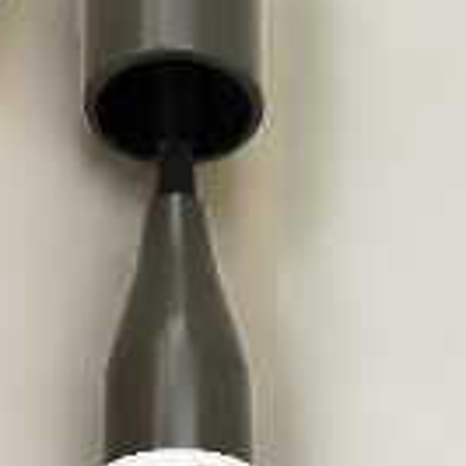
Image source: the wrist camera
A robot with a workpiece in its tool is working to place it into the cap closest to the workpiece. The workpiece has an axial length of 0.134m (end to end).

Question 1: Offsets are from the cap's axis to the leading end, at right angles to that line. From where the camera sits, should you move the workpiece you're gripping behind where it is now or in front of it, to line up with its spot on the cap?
In front

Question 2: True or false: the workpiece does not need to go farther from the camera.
True
